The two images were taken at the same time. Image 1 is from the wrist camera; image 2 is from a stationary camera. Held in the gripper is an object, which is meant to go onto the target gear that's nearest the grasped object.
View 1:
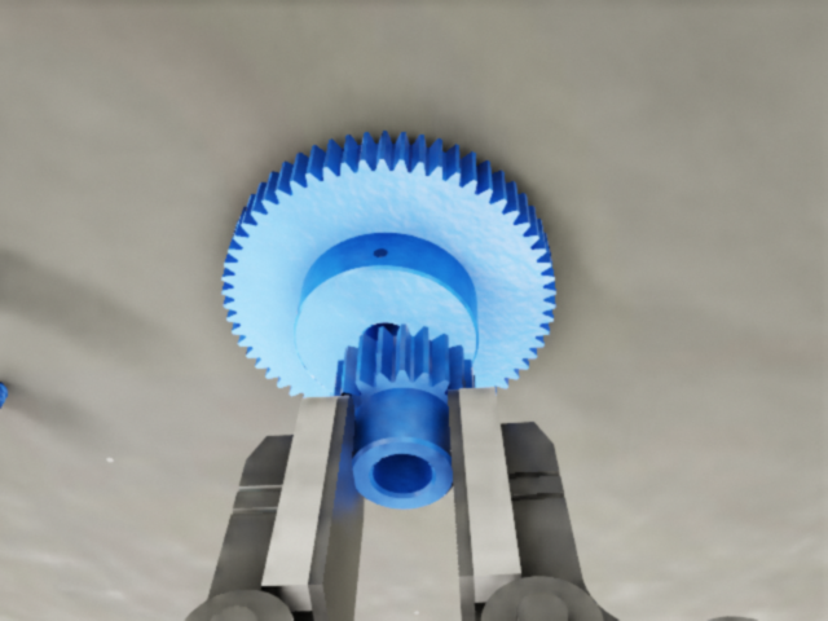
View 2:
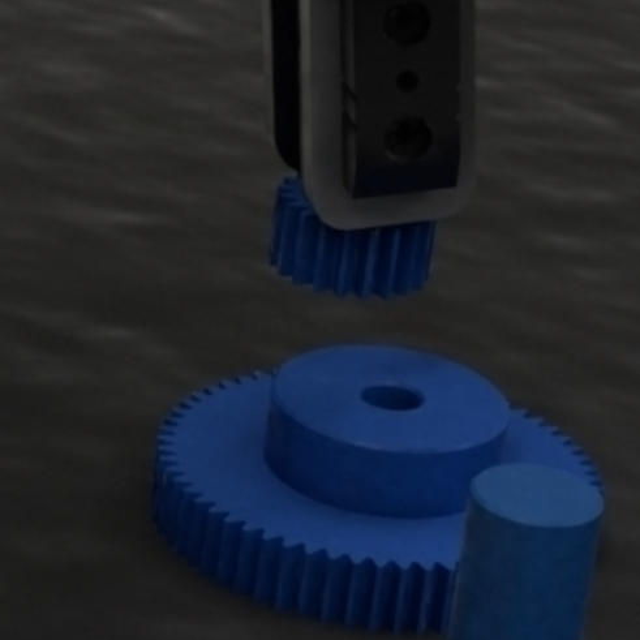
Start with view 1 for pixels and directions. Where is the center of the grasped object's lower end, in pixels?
[405, 377]
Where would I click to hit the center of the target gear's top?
[385, 342]
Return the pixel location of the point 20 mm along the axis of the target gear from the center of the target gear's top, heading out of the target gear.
[379, 424]
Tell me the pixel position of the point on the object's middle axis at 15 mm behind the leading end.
[403, 448]
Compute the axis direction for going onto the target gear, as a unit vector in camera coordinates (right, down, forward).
[0.02, -0.62, 0.78]
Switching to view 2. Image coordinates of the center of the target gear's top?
[391, 395]
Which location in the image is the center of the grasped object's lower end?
[348, 267]
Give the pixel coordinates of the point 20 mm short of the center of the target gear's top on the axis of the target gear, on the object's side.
[410, 261]
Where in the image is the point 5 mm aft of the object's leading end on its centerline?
[353, 233]
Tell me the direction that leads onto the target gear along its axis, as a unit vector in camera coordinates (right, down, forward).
[-0.12, 0.91, 0.40]
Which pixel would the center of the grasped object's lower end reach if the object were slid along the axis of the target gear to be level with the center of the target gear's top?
[332, 380]
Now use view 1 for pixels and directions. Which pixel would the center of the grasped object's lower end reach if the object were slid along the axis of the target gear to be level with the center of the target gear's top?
[408, 310]
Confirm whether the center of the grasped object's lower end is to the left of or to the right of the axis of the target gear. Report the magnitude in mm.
4 mm right
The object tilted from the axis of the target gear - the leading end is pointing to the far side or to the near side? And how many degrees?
0.3° to the near side
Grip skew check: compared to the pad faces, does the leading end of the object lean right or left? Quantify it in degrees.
0.8° right
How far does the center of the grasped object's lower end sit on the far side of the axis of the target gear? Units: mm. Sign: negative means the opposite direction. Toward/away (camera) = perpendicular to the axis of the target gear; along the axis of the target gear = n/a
-8
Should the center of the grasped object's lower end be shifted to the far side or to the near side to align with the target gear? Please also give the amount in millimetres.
8 mm to the far side
